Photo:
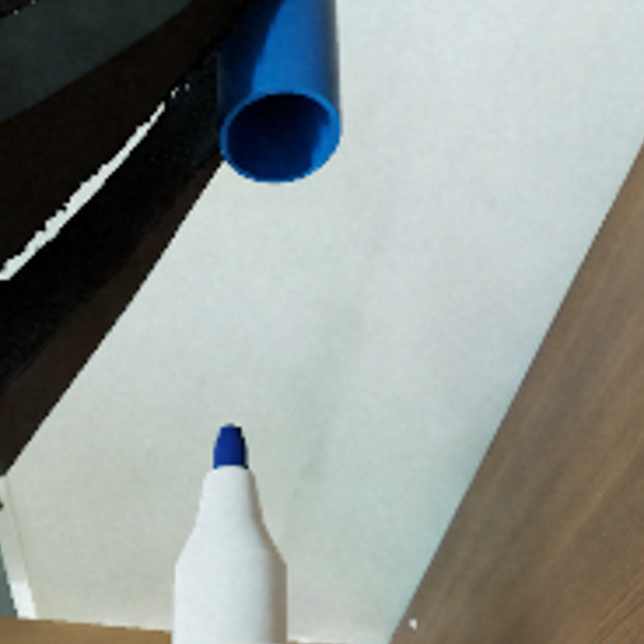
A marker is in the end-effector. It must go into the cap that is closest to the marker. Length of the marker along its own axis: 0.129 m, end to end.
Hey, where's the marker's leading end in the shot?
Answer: (230, 424)

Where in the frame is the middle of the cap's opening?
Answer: (279, 138)

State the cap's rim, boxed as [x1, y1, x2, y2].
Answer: [225, 92, 334, 179]

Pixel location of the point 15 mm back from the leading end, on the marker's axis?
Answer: (230, 547)

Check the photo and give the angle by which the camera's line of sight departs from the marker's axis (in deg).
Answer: 64.0

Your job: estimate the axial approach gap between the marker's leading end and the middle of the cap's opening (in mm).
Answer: 38.2

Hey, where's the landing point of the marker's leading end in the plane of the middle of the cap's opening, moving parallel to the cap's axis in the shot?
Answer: (226, 131)

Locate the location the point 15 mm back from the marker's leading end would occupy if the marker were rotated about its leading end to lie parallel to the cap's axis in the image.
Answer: (231, 547)

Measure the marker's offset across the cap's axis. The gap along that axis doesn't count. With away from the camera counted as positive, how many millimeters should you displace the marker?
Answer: 1.8 mm

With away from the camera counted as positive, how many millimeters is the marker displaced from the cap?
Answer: -1.8 mm

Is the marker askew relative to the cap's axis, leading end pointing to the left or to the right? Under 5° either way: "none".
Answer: none

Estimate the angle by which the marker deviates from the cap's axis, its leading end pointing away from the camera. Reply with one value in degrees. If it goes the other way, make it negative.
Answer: 0.4

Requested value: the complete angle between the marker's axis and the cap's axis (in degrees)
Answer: 0.7
